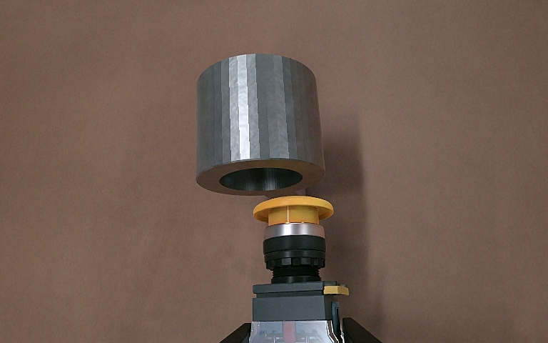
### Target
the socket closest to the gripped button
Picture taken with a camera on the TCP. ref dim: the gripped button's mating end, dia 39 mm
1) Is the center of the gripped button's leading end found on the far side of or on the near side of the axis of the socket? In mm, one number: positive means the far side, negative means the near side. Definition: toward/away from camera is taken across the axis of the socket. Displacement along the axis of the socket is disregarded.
-0.3
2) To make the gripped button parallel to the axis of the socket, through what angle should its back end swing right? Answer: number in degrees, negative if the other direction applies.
1.6
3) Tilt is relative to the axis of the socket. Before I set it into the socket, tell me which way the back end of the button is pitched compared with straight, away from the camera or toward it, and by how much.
Toward the camera by 3.9°
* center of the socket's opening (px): [261, 180]
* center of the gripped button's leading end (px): [292, 203]
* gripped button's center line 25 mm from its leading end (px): [295, 254]
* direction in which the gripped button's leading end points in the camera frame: [-0.03, -0.93, 0.36]
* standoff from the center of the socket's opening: 12.7 mm
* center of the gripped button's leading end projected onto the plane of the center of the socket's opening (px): [291, 178]
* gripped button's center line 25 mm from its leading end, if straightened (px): [296, 254]
